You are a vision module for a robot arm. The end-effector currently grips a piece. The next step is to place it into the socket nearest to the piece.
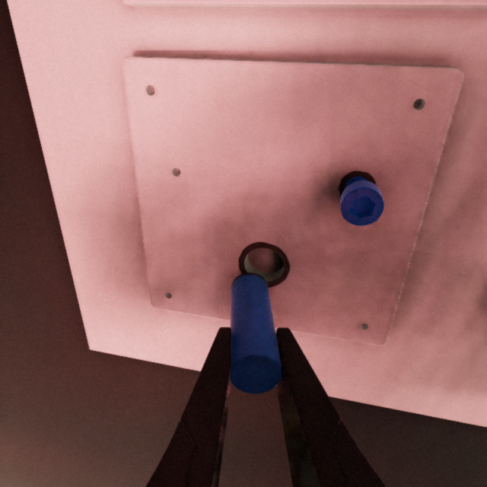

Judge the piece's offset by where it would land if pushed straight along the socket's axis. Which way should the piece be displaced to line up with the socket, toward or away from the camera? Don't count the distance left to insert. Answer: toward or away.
toward

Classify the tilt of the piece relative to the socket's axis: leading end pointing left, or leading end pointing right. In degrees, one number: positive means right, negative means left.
-12

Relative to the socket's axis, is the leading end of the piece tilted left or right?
Left

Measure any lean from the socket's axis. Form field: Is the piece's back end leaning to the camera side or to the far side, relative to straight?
The back end leans 6° to the camera side.

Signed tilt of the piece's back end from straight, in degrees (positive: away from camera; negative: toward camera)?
-6°

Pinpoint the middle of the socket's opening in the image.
(263, 265)

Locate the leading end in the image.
(249, 288)

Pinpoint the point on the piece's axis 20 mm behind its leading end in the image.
(251, 316)

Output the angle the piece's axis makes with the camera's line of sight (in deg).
32

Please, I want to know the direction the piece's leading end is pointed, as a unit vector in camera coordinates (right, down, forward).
[-0.02, -0.42, 0.91]

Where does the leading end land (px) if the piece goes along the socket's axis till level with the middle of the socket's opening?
(251, 283)
